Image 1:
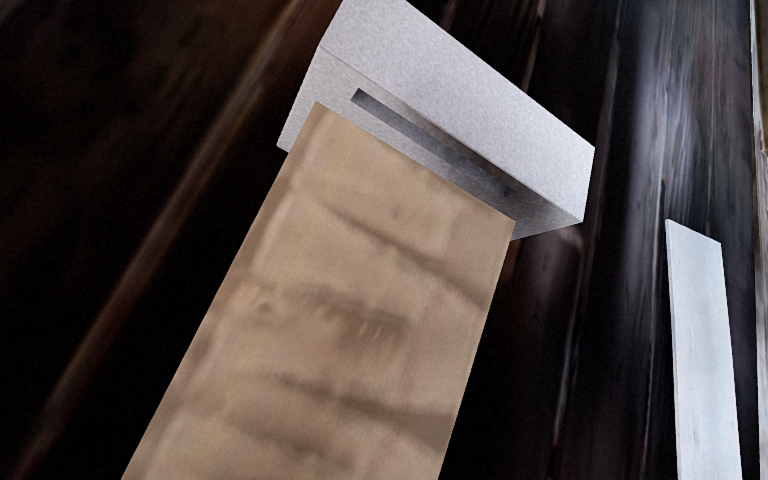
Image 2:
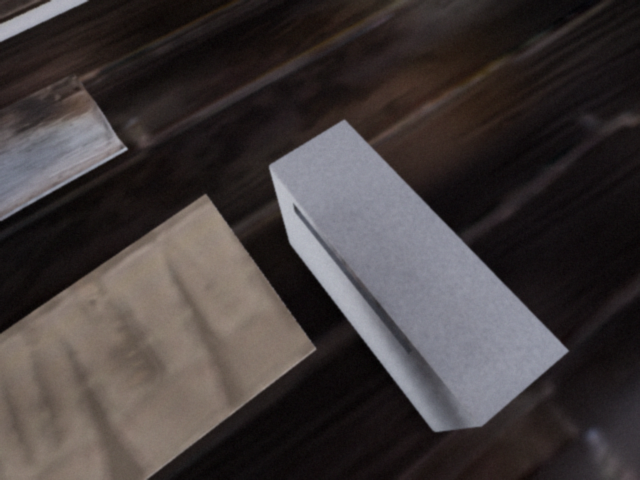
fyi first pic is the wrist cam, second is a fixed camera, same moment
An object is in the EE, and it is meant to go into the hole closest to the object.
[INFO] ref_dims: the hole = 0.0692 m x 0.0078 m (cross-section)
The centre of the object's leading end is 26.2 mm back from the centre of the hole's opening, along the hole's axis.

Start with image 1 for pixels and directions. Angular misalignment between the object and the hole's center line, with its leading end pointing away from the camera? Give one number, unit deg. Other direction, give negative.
-5

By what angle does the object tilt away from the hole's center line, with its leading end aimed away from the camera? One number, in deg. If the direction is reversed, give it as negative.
-5

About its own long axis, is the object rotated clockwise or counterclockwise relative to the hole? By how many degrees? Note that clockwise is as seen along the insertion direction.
1 degree counterclockwise

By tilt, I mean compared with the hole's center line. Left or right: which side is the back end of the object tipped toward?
Left

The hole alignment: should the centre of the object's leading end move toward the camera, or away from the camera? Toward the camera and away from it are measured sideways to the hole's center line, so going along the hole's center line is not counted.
Away

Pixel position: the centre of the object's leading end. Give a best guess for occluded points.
(423, 168)

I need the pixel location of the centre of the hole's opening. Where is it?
(438, 148)

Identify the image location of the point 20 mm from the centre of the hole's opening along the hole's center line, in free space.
(422, 196)

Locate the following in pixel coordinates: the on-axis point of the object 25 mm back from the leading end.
(389, 253)

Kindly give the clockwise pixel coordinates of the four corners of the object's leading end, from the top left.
(315, 100), (515, 221), (510, 222), (313, 105)

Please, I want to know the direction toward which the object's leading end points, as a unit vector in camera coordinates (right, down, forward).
[0.36, -0.89, 0.26]

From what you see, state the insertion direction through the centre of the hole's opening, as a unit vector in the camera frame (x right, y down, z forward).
[0.33, -0.88, 0.35]

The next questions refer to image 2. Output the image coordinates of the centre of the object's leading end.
(256, 265)

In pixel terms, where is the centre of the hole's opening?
(347, 273)

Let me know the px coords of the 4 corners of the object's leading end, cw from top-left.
(205, 193), (208, 197), (316, 349), (315, 347)

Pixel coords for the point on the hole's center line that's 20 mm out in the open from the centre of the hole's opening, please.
(301, 305)

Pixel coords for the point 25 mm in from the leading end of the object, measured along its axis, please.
(189, 313)

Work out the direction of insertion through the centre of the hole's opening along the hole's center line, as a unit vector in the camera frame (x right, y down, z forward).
[0.81, -0.54, 0.21]

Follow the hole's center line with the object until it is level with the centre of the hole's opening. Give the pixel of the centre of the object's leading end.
(324, 220)

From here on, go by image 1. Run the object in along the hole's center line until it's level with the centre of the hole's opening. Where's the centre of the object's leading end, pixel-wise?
(449, 95)
